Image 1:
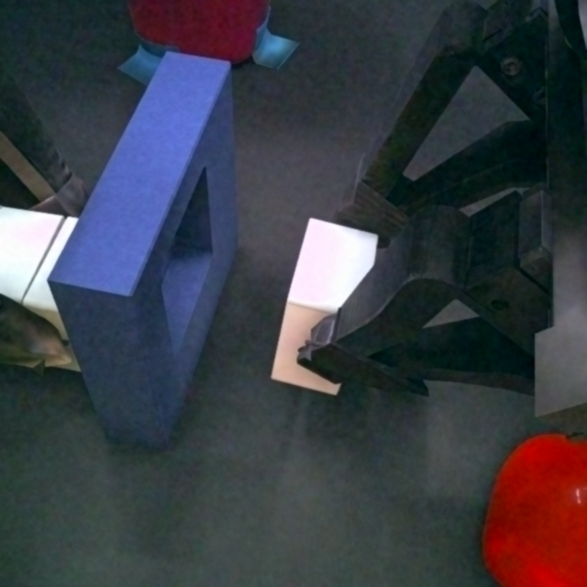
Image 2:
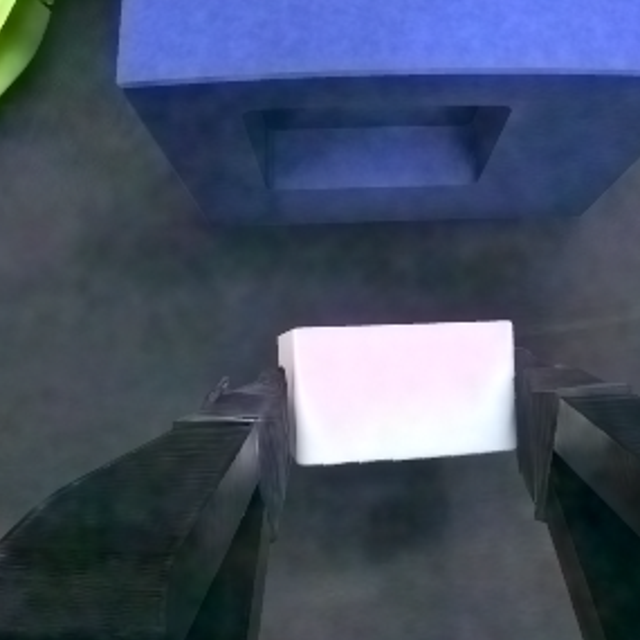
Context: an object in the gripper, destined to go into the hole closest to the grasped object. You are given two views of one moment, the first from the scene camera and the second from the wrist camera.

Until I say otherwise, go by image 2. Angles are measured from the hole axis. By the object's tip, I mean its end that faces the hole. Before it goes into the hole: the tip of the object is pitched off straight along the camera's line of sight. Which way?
Toward the lens

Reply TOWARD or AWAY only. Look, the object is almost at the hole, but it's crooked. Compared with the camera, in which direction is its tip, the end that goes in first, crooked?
TOWARD

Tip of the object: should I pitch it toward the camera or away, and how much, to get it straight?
Away, 5°

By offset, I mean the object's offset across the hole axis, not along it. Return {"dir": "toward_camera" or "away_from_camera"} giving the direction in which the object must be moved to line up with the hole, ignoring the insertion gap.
{"dir": "toward_camera"}
